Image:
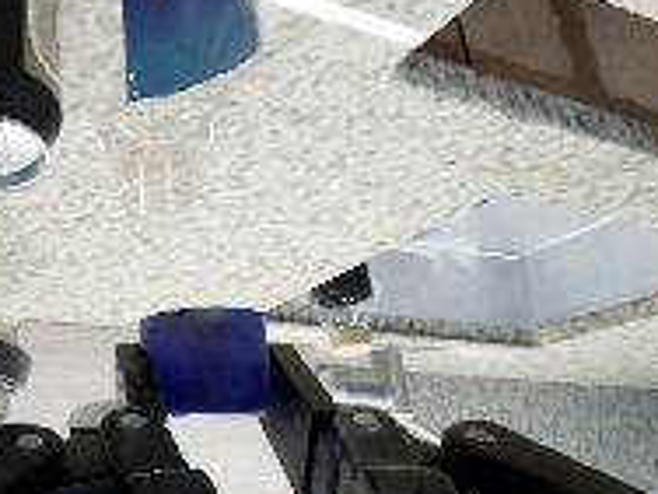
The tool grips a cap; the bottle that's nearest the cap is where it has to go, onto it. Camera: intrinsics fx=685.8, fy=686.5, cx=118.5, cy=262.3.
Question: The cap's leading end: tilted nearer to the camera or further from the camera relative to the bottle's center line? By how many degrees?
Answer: Nearer, 5°
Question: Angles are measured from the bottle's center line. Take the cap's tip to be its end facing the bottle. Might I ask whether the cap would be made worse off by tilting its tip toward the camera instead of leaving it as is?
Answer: Yes
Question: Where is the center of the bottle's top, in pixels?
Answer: (160, 196)
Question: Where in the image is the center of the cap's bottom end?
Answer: (200, 320)
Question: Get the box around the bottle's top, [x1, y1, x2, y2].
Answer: [113, 173, 208, 216]
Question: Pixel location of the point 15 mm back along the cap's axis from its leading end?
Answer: (204, 382)
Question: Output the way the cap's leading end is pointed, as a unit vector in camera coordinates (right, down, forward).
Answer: [-0.03, -0.96, 0.29]
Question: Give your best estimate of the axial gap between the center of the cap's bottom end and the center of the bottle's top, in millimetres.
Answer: 35.9 mm
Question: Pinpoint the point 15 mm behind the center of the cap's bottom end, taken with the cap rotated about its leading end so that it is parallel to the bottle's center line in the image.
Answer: (206, 381)
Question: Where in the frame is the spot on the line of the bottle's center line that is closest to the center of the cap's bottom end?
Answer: (169, 325)
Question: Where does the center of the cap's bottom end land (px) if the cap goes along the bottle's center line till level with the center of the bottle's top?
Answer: (189, 188)
